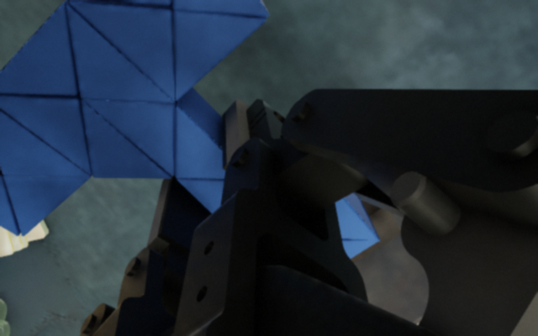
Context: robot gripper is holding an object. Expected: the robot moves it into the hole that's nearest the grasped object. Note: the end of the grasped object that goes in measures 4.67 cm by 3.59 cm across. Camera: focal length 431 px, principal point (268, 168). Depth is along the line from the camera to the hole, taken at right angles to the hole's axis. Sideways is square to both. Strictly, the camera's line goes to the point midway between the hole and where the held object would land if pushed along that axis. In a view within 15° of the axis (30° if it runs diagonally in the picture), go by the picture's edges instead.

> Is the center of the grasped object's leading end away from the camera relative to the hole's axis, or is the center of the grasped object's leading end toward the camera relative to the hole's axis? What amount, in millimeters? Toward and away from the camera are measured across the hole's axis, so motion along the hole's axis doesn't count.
Toward, 20.7 mm
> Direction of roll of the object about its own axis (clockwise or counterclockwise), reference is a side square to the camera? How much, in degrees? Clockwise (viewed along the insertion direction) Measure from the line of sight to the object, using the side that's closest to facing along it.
Clockwise, 18 degrees
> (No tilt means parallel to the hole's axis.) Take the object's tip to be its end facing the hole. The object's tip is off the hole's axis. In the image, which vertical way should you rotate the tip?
Up
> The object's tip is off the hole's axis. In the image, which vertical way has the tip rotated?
Down
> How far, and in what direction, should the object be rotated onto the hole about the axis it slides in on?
3 degrees clockwise
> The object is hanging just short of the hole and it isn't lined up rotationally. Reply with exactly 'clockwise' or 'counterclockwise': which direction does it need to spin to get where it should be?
clockwise
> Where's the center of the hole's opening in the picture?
(346, 218)
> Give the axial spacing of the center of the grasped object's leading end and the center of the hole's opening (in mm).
22.7 mm
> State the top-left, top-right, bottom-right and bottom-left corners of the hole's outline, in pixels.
(304, 206), (367, 162), (402, 233), (323, 282)
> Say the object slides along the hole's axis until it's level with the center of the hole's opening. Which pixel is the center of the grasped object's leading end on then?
(361, 250)
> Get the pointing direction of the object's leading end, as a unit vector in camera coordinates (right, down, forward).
[0.64, 0.60, 0.48]
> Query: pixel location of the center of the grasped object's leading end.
(330, 223)
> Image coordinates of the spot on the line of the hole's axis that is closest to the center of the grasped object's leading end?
(317, 191)
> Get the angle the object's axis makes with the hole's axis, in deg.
2 degrees
